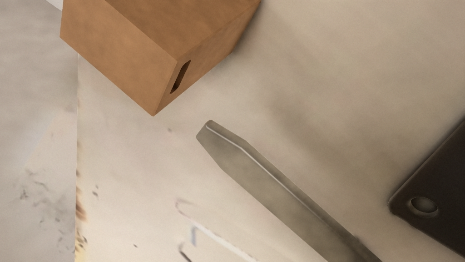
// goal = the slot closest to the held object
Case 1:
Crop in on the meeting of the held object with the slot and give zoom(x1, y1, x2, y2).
zoom(60, 10, 280, 230)
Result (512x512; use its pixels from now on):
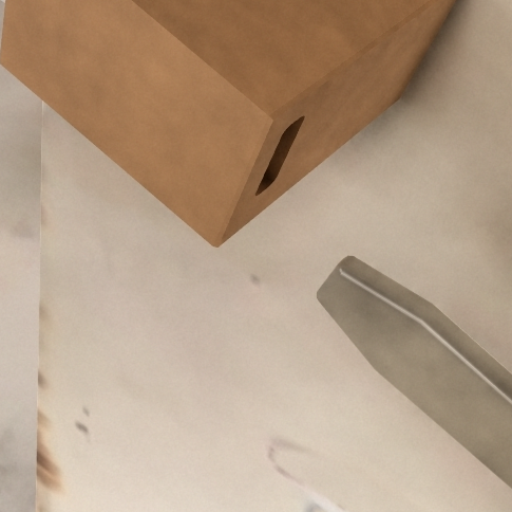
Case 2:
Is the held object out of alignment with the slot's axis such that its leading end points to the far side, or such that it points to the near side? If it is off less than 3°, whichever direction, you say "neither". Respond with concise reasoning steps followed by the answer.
If it were straight, the held object would be seen about 83° from end-on
It's seen about 87° from end-on
Its tail end leans 87 - 83 = 4° to the far side, so its leading end points to the near side
Final answer: Near side
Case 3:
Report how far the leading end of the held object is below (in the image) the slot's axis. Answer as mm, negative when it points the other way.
6.3
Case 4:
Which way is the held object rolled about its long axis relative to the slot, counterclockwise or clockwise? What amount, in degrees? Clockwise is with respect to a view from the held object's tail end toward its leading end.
4° clockwise
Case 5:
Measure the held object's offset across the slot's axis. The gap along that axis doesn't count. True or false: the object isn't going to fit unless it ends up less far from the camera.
False
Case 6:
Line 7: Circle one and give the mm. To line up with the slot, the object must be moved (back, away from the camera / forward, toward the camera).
Back, away from the camera, 3.1 mm
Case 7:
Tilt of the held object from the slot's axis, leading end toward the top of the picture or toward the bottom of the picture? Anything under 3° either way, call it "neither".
neither
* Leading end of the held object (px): [330, 273]
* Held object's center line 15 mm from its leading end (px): [432, 363]
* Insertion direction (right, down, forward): [-0.76, -0.64, 0.06]
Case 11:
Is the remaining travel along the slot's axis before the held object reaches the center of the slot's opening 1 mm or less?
No
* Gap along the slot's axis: 13.6 mm
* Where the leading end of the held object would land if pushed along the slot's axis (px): [238, 195]
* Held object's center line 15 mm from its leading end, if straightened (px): [433, 361]
